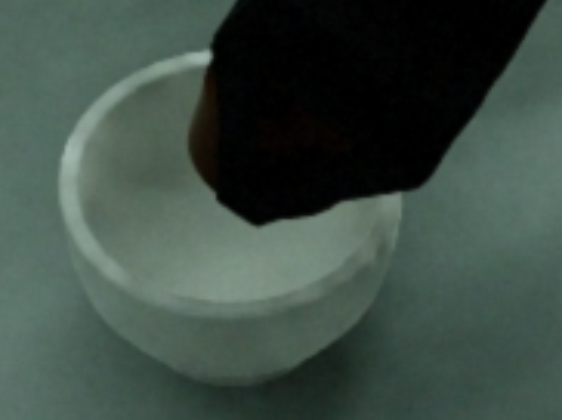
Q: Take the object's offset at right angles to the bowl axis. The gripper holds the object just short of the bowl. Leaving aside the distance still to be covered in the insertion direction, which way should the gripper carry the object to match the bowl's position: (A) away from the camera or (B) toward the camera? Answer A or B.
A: A

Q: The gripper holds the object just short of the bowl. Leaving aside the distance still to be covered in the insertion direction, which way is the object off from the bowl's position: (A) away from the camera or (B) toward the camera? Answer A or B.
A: B

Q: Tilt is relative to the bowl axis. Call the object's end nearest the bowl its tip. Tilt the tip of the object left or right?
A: Right

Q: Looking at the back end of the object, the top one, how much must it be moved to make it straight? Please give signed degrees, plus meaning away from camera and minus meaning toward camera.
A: -3°

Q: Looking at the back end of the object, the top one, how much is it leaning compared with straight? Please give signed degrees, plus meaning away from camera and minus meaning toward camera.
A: +3°

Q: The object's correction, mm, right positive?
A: -11.5 mm
